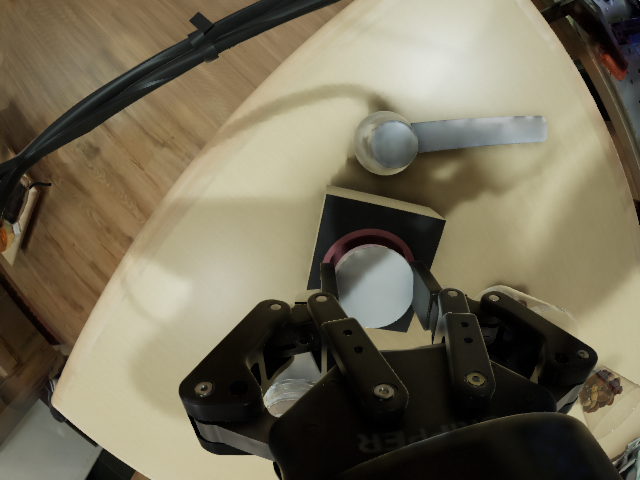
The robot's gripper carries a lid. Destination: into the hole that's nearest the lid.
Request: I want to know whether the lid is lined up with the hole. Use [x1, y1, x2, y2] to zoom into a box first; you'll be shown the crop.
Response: [320, 200, 460, 340]
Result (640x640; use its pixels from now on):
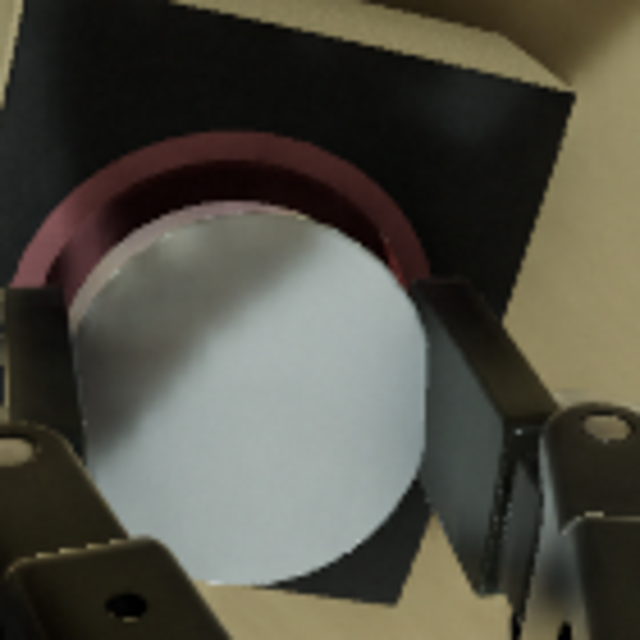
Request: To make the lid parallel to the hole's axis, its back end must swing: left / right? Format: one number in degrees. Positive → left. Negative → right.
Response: +5
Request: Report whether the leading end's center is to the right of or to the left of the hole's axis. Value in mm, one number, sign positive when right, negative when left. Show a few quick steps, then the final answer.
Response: Leading end at (230,377), hole at (222,341)
Gap along the axis ≈ 9.3 mm
Pushed straight in, it lands at (222,345)
Its miss has a component of 1.8 px left
Scale that way ≈ 7.62 px/mm
Offset = 1.8 / 7.62 = 0.2 mm
=> -0.2
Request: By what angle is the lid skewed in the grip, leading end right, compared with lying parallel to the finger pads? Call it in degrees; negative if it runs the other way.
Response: +1
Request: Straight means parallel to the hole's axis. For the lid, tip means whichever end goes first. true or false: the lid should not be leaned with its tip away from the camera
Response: true
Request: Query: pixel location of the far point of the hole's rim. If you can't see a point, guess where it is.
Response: (264,497)
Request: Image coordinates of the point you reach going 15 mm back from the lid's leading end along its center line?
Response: (249,401)
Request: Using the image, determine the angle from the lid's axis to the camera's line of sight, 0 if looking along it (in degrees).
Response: 14 degrees
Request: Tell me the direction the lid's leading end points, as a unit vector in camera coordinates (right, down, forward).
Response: [0.01, -0.05, 1.00]
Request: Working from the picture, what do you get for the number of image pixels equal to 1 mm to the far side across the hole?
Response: 6.8
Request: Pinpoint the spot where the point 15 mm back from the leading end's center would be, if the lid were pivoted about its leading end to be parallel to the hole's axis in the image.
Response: (246,435)
